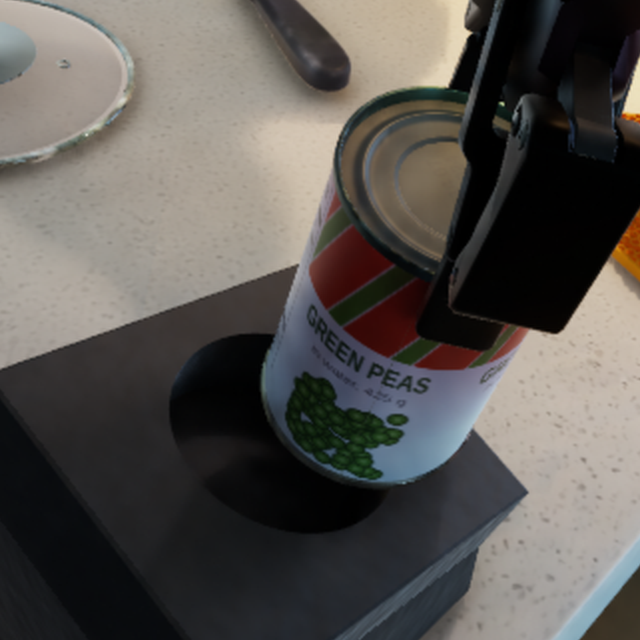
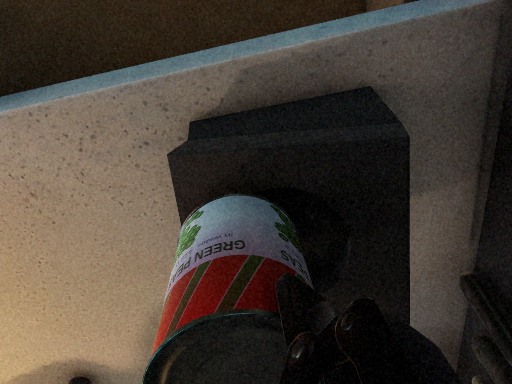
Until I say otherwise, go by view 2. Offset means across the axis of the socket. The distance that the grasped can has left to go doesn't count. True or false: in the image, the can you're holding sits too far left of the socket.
True

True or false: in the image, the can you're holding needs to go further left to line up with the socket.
False

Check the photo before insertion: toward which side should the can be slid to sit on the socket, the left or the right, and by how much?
The right, 27 mm

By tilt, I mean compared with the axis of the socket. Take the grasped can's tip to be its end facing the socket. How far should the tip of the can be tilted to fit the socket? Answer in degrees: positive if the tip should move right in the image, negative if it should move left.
+14°

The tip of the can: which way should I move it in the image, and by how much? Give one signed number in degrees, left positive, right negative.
-14°

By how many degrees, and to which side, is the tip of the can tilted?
14° to the left
